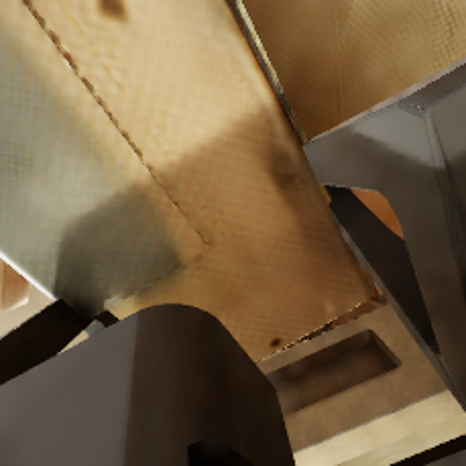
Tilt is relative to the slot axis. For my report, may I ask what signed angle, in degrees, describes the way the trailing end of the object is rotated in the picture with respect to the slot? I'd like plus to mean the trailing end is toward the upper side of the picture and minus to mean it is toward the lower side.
+8°

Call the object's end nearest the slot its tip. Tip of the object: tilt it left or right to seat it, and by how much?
Left by 9°

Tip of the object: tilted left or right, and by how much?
Right by 9°

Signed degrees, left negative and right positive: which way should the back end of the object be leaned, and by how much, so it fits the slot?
+9°
